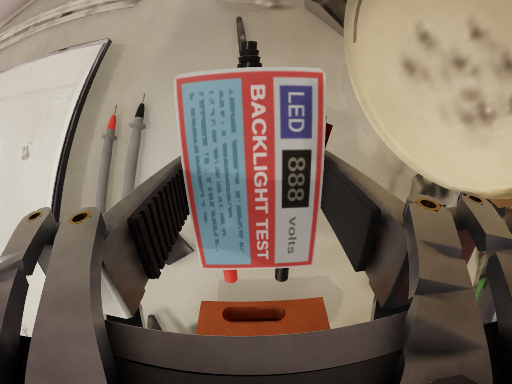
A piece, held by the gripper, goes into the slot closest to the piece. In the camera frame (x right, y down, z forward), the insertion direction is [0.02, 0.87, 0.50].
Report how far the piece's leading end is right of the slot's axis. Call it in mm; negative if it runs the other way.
2.6
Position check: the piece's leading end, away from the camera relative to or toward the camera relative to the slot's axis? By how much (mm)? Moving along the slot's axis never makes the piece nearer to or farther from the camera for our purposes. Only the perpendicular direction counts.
8.7 mm away
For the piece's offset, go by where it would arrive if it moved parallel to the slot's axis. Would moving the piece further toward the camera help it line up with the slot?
Yes
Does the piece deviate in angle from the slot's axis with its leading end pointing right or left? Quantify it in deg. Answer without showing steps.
0.5 degrees right
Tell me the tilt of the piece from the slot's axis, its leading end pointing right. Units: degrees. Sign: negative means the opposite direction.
0.5
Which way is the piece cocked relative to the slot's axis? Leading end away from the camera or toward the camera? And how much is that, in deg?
6.8 degrees toward
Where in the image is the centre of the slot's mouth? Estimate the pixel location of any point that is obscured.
(253, 313)
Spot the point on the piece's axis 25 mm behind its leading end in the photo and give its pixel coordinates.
(254, 245)
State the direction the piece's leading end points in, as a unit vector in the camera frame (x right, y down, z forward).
[0.03, 0.92, 0.39]
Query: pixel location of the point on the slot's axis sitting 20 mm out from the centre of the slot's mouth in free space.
(252, 298)
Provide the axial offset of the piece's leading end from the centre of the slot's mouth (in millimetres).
28.3
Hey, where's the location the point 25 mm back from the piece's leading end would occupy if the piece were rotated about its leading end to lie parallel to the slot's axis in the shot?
(255, 248)
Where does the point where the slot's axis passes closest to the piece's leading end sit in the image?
(252, 290)
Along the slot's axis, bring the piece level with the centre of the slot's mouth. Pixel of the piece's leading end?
(257, 303)
